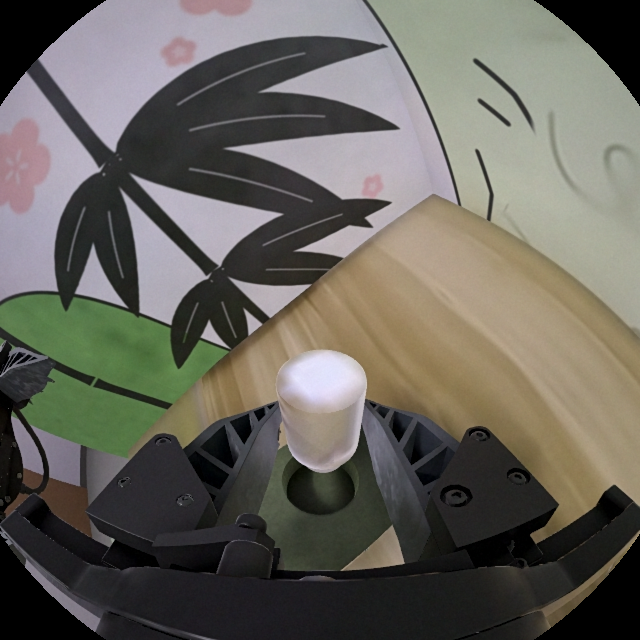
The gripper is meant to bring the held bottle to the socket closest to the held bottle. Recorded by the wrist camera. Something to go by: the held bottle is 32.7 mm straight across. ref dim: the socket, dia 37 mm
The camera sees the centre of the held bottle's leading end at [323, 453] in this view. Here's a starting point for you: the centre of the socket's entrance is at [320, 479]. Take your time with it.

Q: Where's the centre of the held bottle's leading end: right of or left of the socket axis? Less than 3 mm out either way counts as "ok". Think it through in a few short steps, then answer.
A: Leading end at [323, 453], socket at [320, 479]
Gap along the axis ≈ 0.8 mm
Pushed straight in, it lands at [323, 454]
Its miss has a component of 3.3 px right
Scale that way ≈ 2.04 px/mm
Offset = 3.3 / 2.04 = 1.6 mm
Answer: ok
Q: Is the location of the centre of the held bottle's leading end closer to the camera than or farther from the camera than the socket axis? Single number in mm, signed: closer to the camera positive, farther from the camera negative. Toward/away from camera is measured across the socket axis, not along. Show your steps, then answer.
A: Leading end at [323, 453], socket at [320, 479]
Gap along the axis ≈ 0.8 mm
Pushed straight in, it lands at [323, 454]
Its miss has a component of 24.6 px farther from the camera
Scale that way ≈ 1.79 px/mm
Offset = 24.6 / 1.79 = 13.7 mm
Answer: -13.7
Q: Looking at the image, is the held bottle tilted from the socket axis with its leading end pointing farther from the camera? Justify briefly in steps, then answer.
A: If it were straight, the held bottle would be seen about 25° from end-on
It's seen about 29° from end-on
Its back end leans 29 - 25 = 4° farther from the camera, so its leading end points closer to the camera
Answer: No
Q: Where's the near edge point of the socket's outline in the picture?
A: [320, 514]
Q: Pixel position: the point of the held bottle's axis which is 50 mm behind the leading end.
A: [321, 387]
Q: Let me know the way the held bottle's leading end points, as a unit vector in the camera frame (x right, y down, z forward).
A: [0.02, 0.85, 0.53]
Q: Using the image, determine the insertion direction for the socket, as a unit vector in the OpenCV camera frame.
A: [0.01, 0.81, 0.59]
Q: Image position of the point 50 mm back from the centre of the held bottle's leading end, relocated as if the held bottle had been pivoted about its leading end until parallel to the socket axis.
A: [322, 394]
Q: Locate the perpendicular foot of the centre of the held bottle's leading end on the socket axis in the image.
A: [320, 478]
